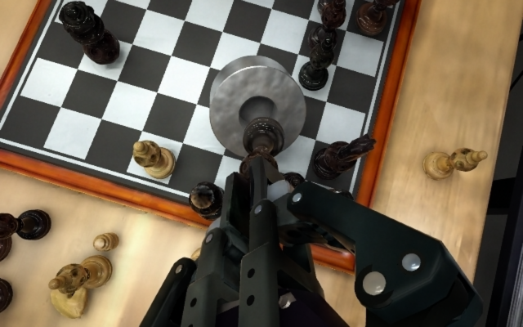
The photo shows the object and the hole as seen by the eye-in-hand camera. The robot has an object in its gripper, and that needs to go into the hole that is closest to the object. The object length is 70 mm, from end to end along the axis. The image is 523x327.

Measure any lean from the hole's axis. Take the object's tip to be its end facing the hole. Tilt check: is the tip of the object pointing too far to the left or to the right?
right

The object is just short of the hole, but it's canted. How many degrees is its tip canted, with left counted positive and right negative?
-11°

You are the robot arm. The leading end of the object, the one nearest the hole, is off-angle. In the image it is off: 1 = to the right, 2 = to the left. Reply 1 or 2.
1

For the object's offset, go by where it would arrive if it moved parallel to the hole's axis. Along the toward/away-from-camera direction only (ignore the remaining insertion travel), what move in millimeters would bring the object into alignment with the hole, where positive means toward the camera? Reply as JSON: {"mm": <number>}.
{"mm": 3.5}
